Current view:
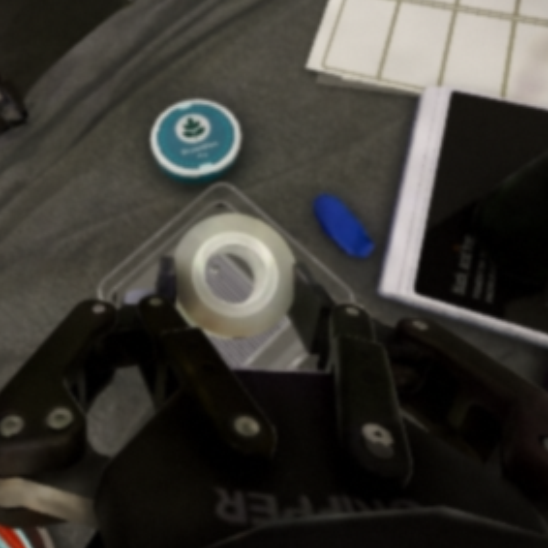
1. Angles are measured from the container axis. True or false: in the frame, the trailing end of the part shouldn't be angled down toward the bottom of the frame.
True

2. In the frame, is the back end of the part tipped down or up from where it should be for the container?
down

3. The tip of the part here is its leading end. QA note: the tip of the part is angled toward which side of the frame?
Left

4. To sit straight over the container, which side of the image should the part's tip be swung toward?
Right

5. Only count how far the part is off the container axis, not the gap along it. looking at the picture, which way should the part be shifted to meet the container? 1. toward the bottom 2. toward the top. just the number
1

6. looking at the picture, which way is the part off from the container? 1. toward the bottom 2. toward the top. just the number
2
